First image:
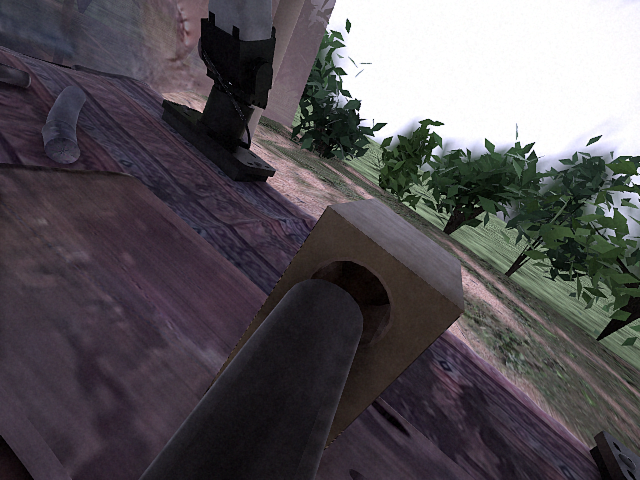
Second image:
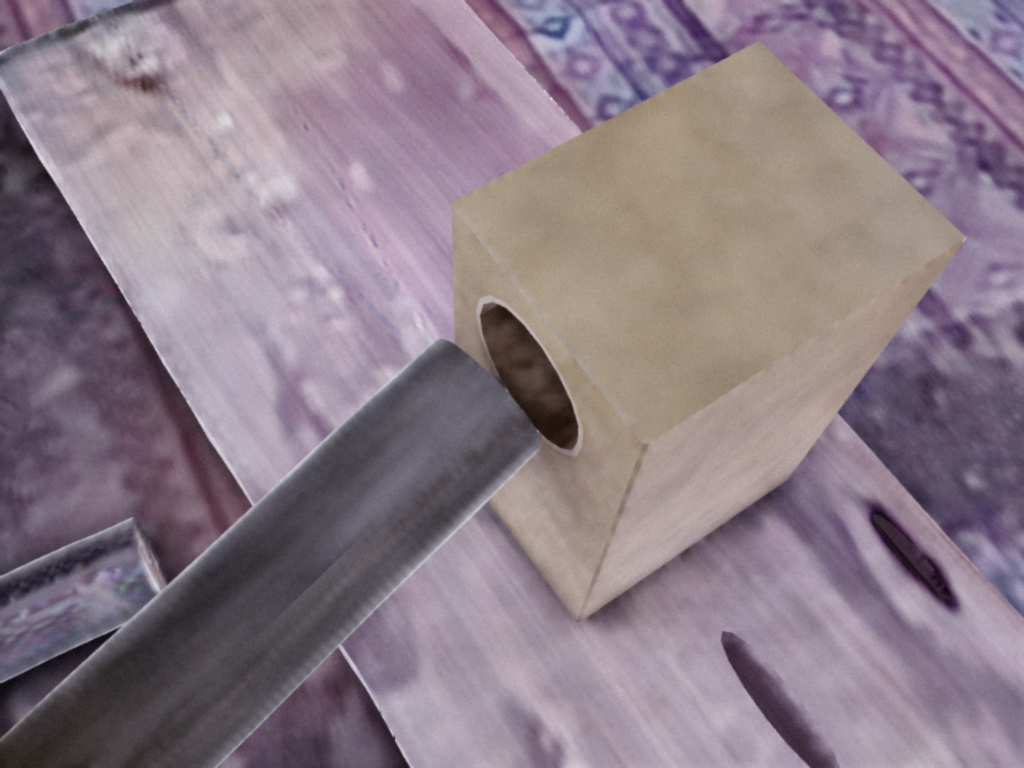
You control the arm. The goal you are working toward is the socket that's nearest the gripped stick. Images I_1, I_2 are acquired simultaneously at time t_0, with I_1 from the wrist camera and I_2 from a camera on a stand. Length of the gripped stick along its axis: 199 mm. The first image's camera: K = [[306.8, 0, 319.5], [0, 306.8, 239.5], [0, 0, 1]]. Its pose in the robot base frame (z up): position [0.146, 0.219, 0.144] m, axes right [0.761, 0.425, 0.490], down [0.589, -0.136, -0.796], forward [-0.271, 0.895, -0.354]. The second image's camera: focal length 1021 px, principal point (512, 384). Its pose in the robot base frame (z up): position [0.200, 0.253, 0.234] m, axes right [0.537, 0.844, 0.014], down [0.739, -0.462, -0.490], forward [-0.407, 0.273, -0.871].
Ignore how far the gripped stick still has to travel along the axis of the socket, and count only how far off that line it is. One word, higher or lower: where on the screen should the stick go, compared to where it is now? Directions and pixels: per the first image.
higher

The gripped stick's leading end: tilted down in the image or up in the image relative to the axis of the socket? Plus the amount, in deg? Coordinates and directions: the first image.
12.1 deg up

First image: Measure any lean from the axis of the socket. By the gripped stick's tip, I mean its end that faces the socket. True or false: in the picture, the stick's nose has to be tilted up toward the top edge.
False

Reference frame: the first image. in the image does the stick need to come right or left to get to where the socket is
right
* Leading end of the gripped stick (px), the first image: (321, 315)
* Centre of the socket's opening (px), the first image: (346, 303)
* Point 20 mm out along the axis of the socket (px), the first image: (317, 334)
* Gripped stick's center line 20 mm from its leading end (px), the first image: (293, 369)
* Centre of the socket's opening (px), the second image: (527, 376)
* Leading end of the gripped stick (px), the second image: (487, 394)
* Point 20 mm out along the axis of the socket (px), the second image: (412, 445)
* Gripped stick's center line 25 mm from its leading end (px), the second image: (366, 510)
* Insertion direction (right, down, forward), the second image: [0.82, -0.49, 0.29]
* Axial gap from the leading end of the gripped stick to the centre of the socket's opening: 5.2 mm
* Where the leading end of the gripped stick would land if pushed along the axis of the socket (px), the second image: (515, 378)
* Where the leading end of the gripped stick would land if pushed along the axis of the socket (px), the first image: (328, 309)

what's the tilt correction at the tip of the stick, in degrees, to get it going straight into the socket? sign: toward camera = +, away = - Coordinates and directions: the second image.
-2.9°

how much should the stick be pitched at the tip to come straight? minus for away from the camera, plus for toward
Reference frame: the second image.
-2.9°
